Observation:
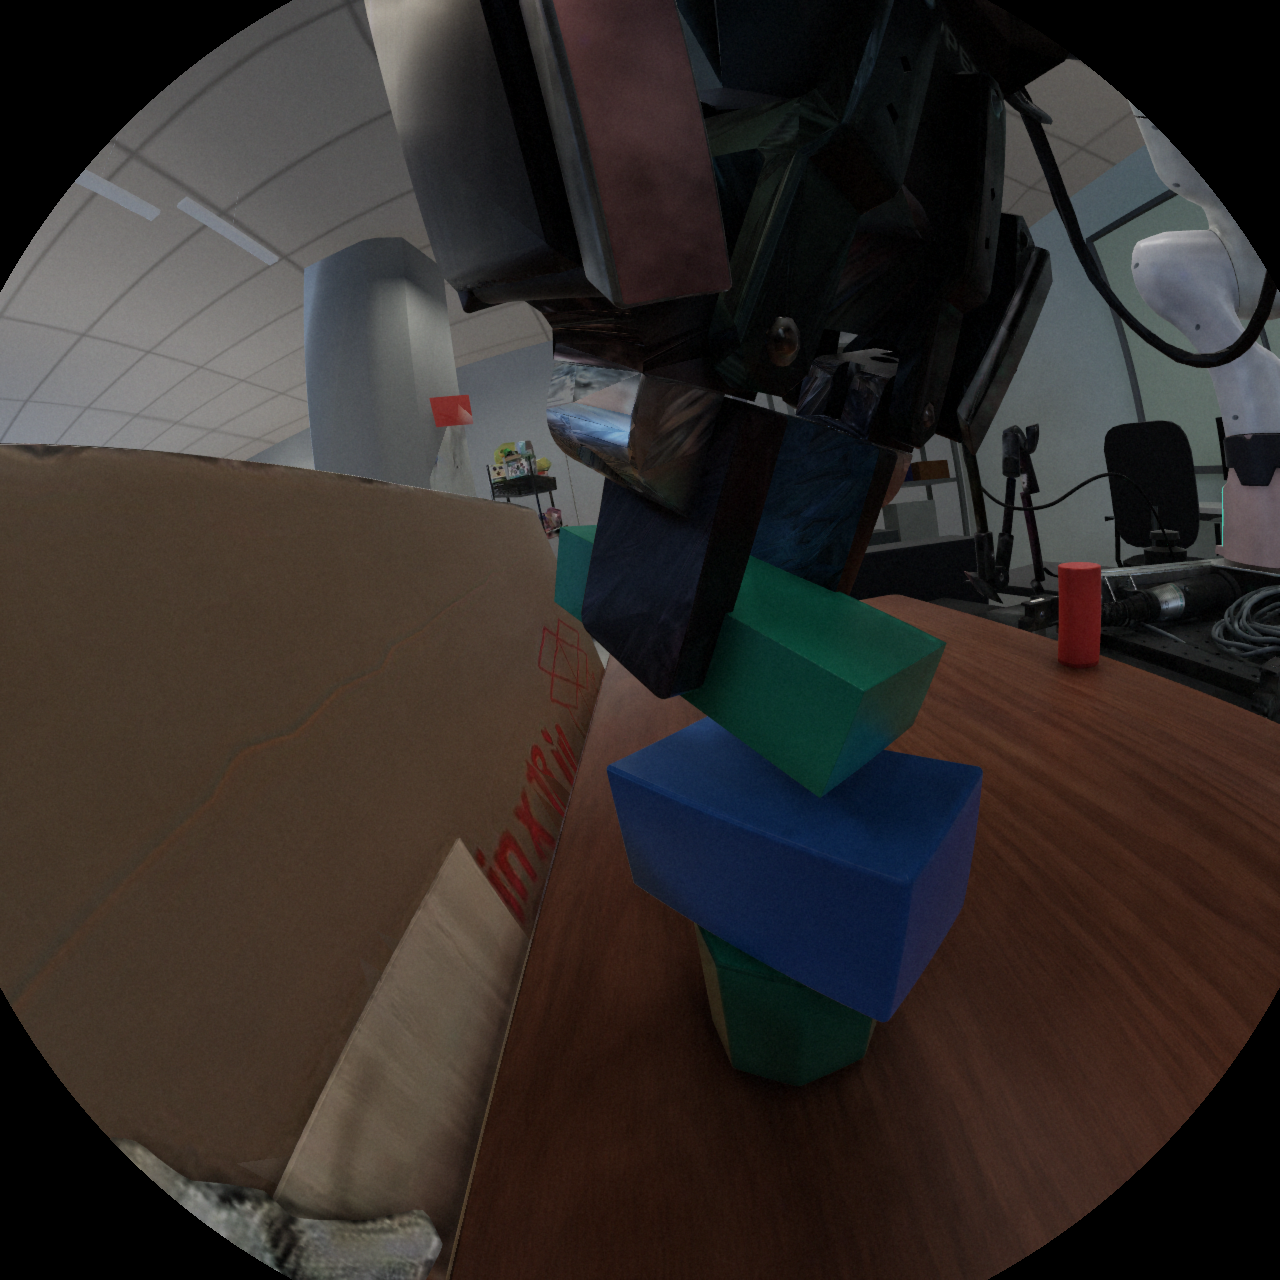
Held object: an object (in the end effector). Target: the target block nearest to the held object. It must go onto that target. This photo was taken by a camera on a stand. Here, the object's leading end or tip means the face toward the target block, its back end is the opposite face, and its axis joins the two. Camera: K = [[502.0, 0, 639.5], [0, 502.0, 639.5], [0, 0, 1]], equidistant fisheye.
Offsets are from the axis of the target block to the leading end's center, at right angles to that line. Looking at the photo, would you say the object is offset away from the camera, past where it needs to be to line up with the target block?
Yes
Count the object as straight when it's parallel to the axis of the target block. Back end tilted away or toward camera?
toward
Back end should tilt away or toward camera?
away
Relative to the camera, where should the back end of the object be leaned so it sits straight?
Away from the camera
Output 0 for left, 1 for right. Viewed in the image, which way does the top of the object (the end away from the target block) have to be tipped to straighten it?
0
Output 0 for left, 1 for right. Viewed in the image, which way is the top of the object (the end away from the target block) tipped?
1
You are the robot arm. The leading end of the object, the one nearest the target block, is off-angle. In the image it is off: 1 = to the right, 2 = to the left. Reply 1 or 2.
2
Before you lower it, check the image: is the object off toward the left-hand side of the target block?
Yes
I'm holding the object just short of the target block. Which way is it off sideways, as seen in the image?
Left.
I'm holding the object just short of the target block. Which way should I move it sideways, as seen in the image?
Right.
